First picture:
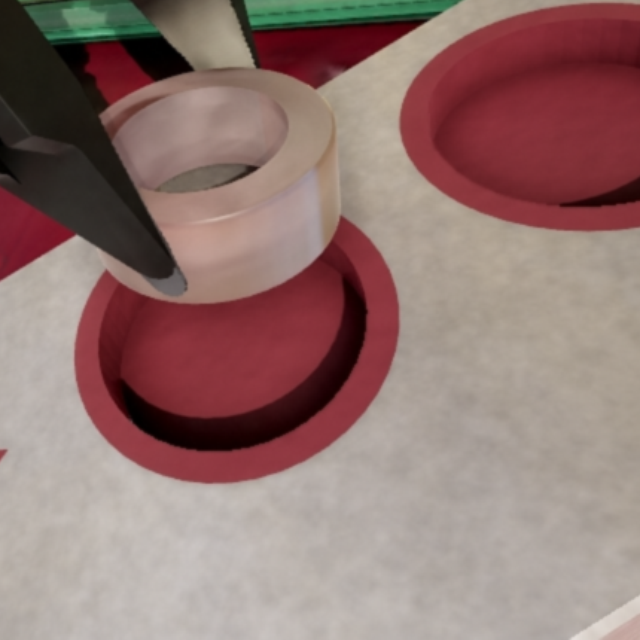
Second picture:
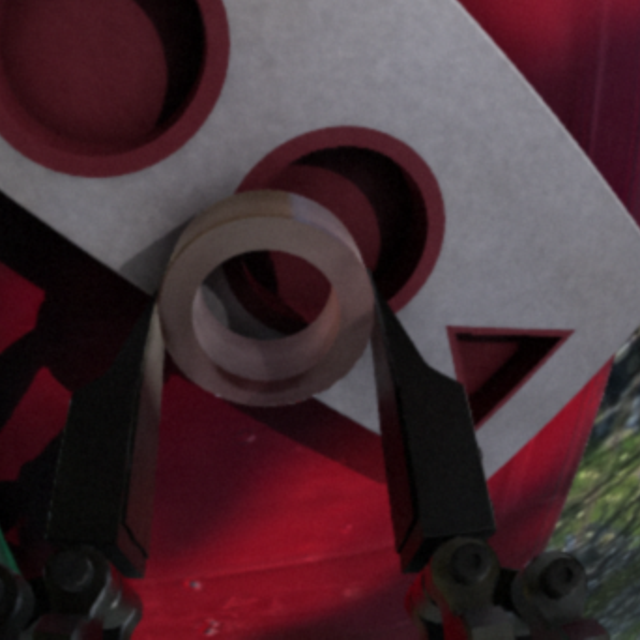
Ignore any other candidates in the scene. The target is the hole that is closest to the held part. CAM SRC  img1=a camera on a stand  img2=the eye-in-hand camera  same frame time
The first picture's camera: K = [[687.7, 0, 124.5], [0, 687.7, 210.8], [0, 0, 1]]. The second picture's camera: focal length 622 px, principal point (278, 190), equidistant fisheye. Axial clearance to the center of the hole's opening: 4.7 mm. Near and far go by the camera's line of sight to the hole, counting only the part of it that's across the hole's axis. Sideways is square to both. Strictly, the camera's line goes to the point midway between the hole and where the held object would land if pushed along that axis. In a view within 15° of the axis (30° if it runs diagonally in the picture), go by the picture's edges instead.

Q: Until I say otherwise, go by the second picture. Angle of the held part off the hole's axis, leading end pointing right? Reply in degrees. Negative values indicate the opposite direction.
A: +7
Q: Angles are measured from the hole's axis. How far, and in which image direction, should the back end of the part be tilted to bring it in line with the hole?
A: 7° to the right
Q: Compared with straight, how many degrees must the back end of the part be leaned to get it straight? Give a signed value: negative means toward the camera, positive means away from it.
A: +8°
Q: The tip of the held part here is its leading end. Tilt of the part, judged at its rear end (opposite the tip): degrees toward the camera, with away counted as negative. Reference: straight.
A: 8°
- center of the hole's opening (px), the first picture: (223, 317)
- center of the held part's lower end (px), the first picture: (213, 213)
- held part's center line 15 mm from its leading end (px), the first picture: (198, 143)
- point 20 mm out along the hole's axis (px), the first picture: (183, 241)
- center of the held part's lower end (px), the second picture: (266, 283)
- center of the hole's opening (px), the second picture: (337, 240)
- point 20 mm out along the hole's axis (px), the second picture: (365, 282)
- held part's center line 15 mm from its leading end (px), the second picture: (266, 314)
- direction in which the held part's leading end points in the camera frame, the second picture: [-0.02, -0.27, 0.96]
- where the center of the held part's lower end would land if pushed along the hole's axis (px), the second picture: (262, 273)
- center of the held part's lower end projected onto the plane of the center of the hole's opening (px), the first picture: (221, 230)
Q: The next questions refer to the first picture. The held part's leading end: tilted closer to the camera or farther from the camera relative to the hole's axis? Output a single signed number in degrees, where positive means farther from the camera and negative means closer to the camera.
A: -5
